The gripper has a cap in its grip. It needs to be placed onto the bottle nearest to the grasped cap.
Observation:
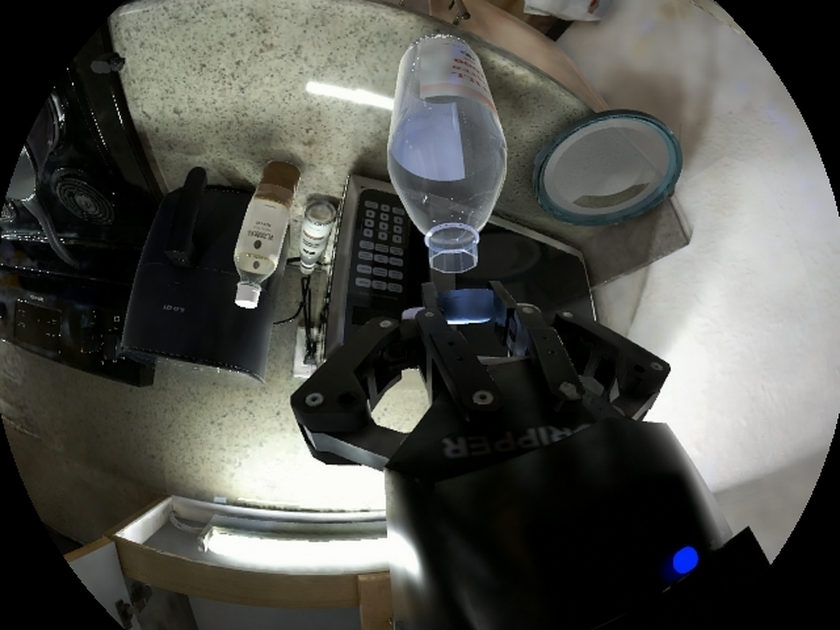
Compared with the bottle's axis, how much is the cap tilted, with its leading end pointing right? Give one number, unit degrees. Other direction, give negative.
-1
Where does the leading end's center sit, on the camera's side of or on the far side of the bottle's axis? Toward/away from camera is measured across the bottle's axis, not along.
Far side
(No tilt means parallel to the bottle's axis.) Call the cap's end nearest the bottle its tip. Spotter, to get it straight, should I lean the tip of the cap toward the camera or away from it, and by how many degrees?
Away from the camera, 15°
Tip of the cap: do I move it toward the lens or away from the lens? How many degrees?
Away from the lens, 15°
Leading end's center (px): (463, 292)
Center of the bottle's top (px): (453, 262)
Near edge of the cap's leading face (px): (463, 288)
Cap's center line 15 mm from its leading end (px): (464, 320)
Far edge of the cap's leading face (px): (462, 296)
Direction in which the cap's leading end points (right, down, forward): [-0.05, -1.00, 0.06]
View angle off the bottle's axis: 62°
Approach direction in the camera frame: [0.01, -0.95, 0.31]
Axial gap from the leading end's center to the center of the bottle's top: 13.0 mm
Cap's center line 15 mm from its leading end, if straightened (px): (464, 318)
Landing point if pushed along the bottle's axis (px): (462, 271)
